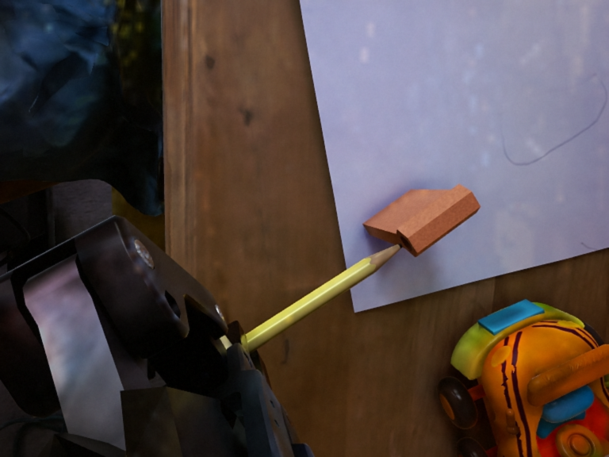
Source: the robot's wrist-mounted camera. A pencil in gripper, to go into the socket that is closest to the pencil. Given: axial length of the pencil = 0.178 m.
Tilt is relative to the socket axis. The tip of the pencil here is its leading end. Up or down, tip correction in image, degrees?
Up 3.0°

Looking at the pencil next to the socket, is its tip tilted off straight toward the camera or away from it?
Its tip is tilted off away from the camera.
